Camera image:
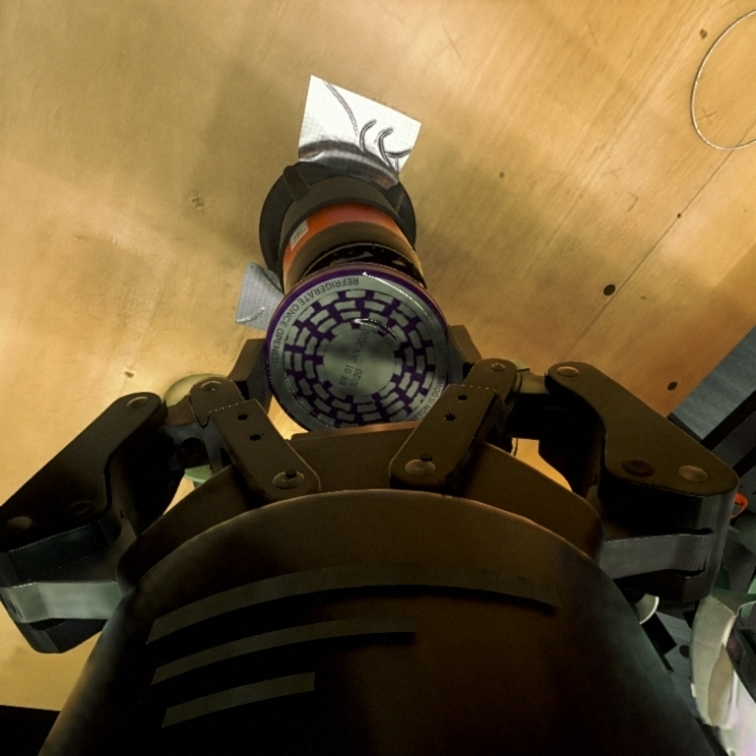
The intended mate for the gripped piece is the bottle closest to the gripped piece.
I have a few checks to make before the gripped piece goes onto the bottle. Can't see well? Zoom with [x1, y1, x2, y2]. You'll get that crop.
[150, 70, 550, 470]
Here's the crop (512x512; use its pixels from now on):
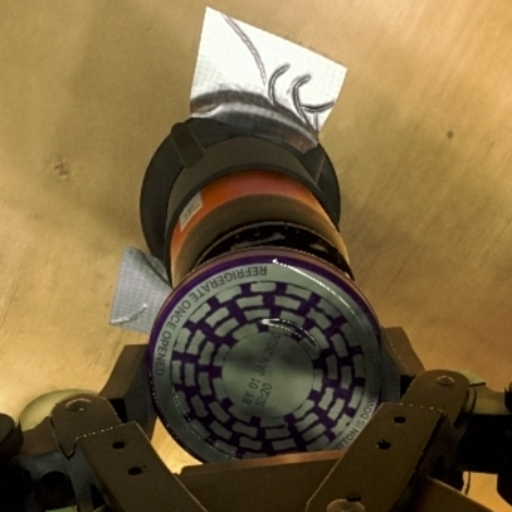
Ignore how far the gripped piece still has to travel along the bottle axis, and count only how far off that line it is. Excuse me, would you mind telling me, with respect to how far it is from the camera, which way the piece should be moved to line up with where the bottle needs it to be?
Farther from the camera
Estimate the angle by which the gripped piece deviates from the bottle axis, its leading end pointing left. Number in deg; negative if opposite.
-4
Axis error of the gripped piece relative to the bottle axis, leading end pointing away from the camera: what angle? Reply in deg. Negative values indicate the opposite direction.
10
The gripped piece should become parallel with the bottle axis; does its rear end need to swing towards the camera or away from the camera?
Away
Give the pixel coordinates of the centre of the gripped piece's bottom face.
(267, 365)
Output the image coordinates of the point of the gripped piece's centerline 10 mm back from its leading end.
(268, 379)
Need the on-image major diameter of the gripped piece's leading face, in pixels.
237
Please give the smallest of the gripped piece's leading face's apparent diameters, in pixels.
222
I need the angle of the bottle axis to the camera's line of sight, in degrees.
27
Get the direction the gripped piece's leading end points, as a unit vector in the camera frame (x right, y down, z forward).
[-0.04, -0.40, 0.92]
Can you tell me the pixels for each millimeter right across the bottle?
2.8
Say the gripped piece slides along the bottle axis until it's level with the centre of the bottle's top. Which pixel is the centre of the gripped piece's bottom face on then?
(249, 297)
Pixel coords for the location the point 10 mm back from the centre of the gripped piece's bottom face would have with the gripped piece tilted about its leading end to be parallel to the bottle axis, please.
(272, 383)
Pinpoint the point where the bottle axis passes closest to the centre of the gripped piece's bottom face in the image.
(299, 393)
